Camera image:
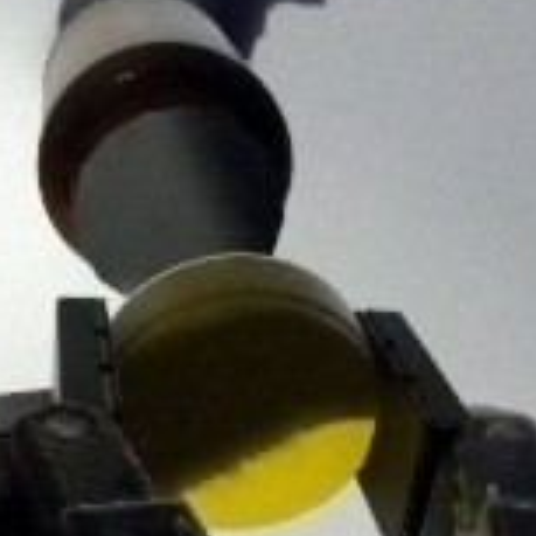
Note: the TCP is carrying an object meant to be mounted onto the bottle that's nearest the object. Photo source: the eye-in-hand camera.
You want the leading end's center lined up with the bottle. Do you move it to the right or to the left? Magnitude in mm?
left, 0.5 mm
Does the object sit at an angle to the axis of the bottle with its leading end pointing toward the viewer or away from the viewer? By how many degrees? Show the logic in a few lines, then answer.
If it were straight, the object would be seen about 28° from end-on
It's seen about 39° from end-on
Its rear end leans 39 - 28 = 11° away from the viewer, so its leading end points toward the viewer
Answer: toward, 11°
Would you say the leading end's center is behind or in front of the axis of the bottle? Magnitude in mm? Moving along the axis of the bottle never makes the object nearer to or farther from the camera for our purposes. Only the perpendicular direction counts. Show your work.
Leading end at (230, 368), bottle at (179, 212)
Gap along the axis ≈ 36.5 mm
Pushed straight on, it lands at (202, 275)
Its miss has a component of 67.0 px away from the viewer
Scale that way ≈ 5.39 px/mm
Offset = 67.0 / 5.39 = 12.4 mm
Answer: behind, 12.4 mm
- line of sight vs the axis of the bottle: 19°
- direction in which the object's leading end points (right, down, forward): [0.03, -0.60, 0.80]
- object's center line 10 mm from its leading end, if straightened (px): (239, 400)
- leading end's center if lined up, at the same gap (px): (204, 295)
